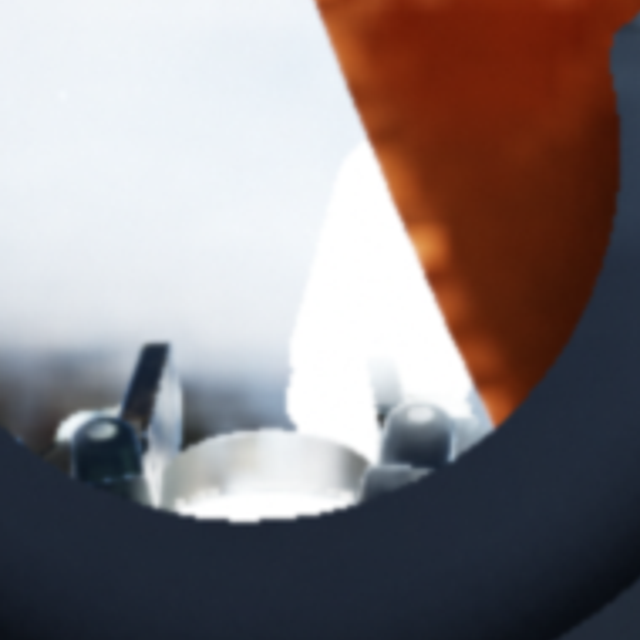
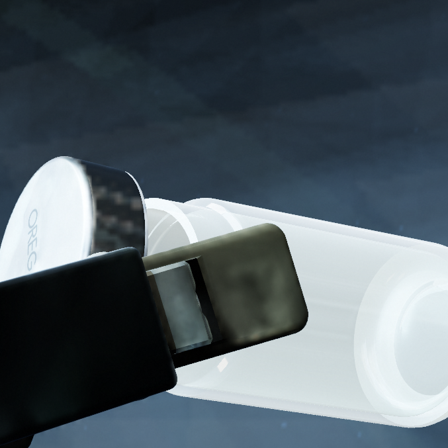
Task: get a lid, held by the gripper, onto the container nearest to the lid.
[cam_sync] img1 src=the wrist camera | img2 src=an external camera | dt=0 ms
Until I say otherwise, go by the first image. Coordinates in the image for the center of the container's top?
[372, 413]
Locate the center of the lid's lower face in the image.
[268, 489]
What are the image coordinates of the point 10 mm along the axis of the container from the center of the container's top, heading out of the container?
[365, 449]
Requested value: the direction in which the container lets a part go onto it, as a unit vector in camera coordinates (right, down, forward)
[0.25, -0.63, 0.74]
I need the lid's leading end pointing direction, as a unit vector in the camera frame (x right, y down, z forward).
[0.01, -0.71, 0.70]
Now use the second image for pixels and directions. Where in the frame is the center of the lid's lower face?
[98, 277]
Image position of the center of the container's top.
[142, 288]
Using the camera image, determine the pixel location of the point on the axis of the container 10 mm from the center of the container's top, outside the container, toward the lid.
[105, 282]
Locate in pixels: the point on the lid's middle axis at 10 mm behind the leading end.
[53, 267]
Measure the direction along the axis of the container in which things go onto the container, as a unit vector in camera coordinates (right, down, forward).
[0.74, 0.13, 0.66]
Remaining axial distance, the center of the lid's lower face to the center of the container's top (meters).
0.0257 m
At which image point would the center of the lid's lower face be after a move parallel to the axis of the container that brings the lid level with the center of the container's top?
[195, 293]
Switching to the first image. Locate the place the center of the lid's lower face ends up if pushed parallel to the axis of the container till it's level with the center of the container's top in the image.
[295, 395]
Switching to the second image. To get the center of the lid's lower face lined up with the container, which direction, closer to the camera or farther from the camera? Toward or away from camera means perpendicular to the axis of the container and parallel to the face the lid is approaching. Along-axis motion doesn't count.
Farther
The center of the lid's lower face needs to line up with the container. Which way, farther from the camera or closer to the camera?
Farther
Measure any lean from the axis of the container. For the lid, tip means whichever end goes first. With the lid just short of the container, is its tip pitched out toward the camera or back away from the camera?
Out toward the camera
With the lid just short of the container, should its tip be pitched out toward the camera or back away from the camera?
Back away from the camera
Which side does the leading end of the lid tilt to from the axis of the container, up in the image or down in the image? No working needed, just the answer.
Down
